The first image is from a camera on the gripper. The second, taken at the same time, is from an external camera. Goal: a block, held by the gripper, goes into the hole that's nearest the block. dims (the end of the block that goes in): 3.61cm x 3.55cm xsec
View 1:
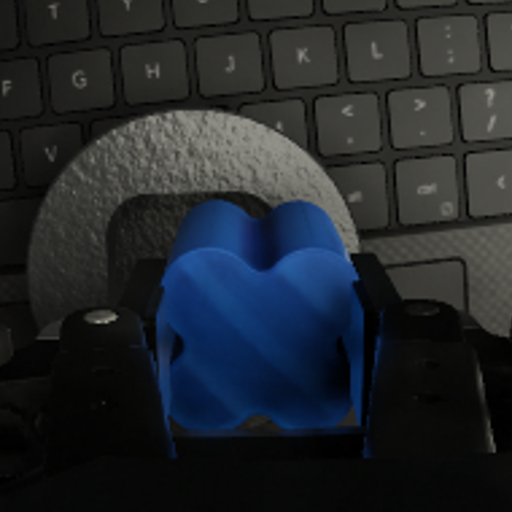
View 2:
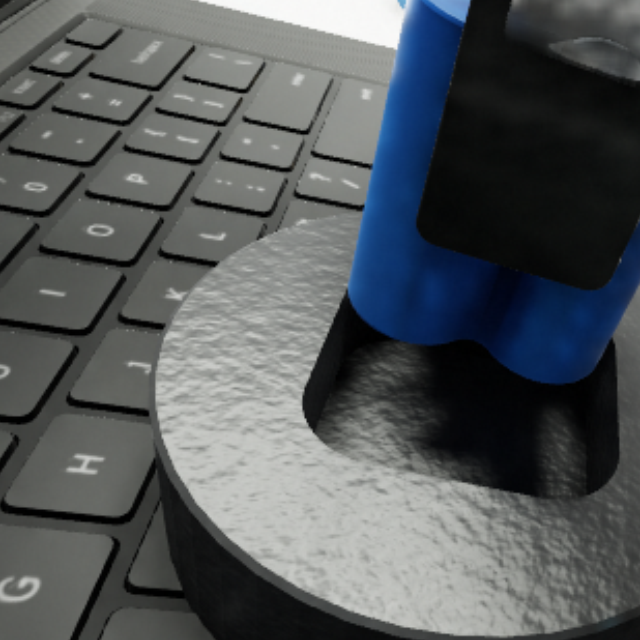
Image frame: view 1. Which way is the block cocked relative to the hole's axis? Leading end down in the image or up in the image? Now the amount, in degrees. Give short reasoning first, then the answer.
Leading end at (256, 278)
30 mm back along its center line: (259, 323)
If it were straight, that would be at (261, 311)
The difference has a component of 12.3 px down in the image
At about 5.1 px/mm, that's 12.3 / 5.1 = 2.4 mm
Its back end leans asin(2.4 / 30) = 5° that way, so its leading end points up in the image
Answer: 5° up
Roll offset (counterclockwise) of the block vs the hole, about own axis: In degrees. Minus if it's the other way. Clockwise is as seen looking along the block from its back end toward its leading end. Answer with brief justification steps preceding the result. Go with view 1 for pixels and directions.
Across its leading end, its midline runs from (177, 277) to (335, 278)
Matched to the hole, that would run from (177, 279) to (335, 276)
So it's rolled about 1° clockwise
Answer: -1
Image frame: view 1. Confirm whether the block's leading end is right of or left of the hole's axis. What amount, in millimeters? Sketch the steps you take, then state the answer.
Leading end at (256, 278), hole at (193, 280)
Gap along the axis ≈ 3.9 mm
Pushed straight in, it lands at (255, 274)
Its miss has a component of 62.2 px right
Scale that way ≈ 4.36 px/mm
Offset = 62.2 / 4.36 = 14.3 mm
Answer: 14.3 mm right
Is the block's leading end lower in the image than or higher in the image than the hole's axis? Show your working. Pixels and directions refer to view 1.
Leading end at (256, 278), hole at (193, 280)
Gap along the axis ≈ 3.9 mm
Pushed straight in, it lands at (255, 274)
Its miss has a component of 5.6 px up in the image
Scale that way ≈ 4.26 px/mm
Offset = 5.6 / 4.26 = 1.3 mm
Answer: Higher
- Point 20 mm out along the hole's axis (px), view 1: (189, 300)
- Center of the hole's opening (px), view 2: (476, 367)
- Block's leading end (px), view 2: (485, 283)
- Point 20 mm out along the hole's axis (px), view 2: (506, 248)
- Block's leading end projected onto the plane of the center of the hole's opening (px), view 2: (481, 303)
